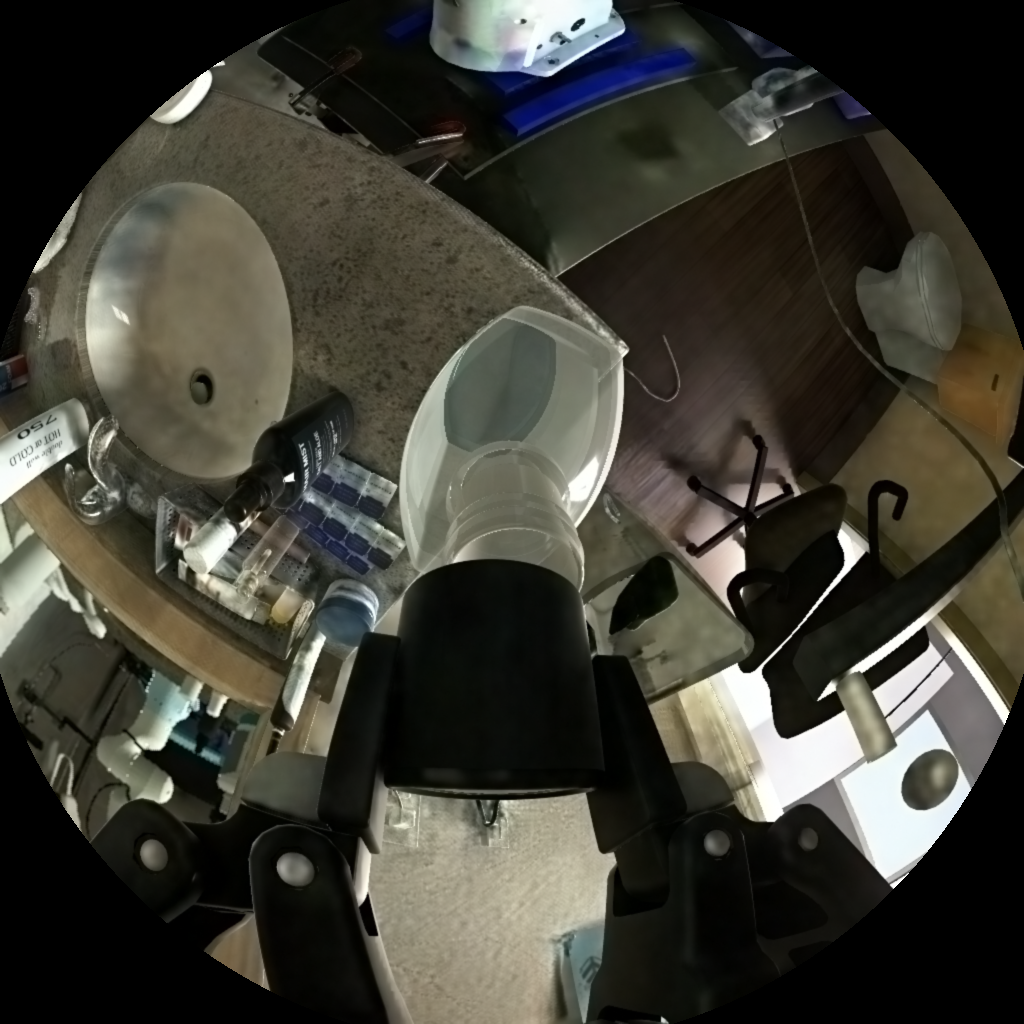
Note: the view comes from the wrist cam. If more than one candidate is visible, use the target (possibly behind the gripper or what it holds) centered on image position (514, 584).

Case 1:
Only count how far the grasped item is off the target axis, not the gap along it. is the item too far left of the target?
yes
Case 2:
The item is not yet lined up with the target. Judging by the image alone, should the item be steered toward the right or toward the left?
Toward the right
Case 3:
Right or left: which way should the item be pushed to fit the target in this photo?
It should be pushed to the right.
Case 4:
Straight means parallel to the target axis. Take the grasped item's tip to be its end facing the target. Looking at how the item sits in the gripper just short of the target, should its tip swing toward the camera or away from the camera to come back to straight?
Its tip should swing 12° away from the camera.
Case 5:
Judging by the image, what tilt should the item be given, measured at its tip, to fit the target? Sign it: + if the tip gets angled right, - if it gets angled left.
-2°
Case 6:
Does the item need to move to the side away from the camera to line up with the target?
No
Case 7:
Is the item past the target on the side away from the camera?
Yes
